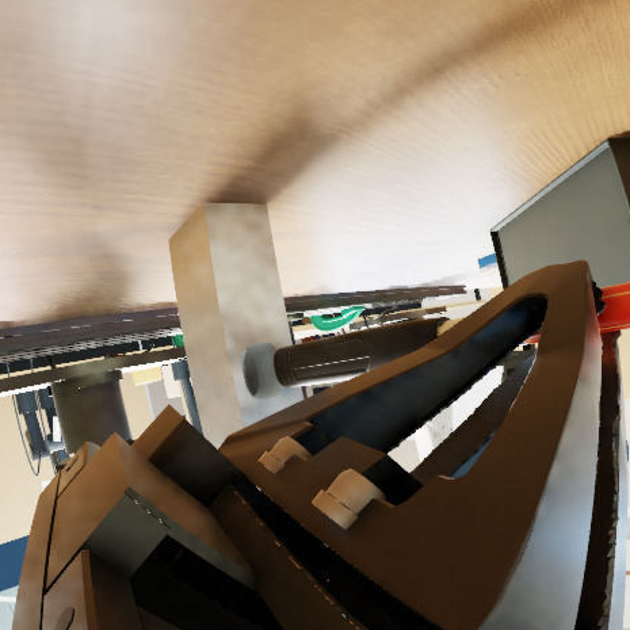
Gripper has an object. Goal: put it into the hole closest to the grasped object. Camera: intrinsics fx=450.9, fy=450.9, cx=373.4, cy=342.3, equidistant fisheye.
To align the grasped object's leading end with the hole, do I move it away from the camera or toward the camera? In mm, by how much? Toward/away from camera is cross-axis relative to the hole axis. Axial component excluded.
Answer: 9.0 mm toward

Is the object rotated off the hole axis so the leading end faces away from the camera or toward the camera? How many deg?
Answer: 1.1° toward
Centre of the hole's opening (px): (263, 370)
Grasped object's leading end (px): (283, 367)
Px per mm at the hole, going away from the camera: 2.2
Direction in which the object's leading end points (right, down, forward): [-0.69, 0.14, 0.71]
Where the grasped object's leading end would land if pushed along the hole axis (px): (283, 367)
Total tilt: 1.1°
